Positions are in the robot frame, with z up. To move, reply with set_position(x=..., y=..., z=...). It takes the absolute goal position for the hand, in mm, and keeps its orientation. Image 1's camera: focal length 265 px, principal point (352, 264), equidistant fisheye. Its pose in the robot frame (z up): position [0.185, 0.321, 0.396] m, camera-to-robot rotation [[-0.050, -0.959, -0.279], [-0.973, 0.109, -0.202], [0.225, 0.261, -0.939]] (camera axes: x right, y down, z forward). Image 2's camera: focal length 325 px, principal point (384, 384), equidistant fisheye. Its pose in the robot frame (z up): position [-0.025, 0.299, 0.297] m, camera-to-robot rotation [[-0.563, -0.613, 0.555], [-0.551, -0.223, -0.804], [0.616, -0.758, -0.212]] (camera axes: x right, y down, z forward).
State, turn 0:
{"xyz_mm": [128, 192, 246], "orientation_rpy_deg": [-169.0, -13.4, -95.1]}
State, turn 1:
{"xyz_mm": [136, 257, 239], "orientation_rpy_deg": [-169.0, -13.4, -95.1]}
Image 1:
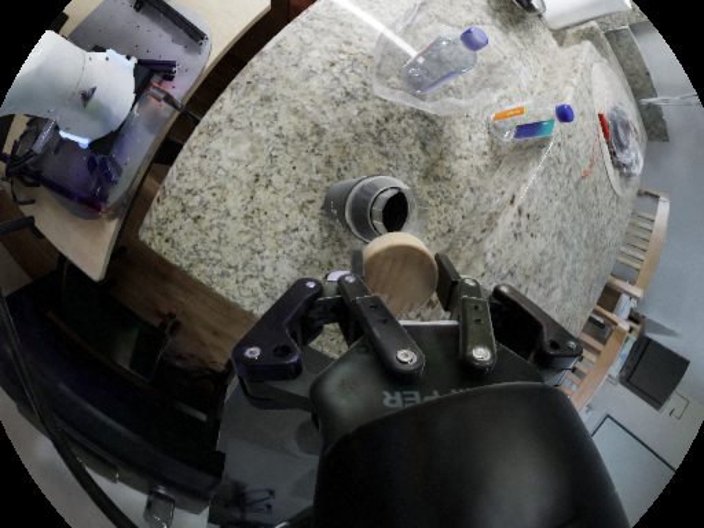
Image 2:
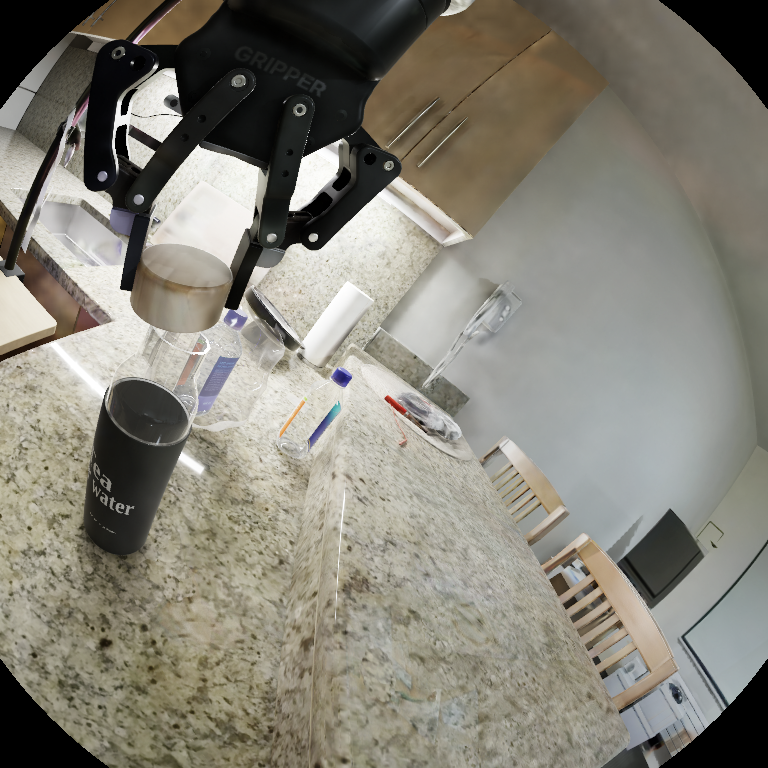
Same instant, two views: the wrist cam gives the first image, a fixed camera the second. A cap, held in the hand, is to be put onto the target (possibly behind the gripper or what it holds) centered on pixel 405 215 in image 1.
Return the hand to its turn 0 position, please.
set_position(x=128, y=192, z=246)

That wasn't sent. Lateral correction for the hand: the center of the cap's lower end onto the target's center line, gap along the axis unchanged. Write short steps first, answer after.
Now at [136, 257, 239]
Move by [31, -21, 0]
x: 136 + 31 = 167
y: 257 - 21 = 236
z: 239 + 0 = 239
=> set_position(x=167, y=236, z=239)

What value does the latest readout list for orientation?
[-169.0, -13.4, -95.1]
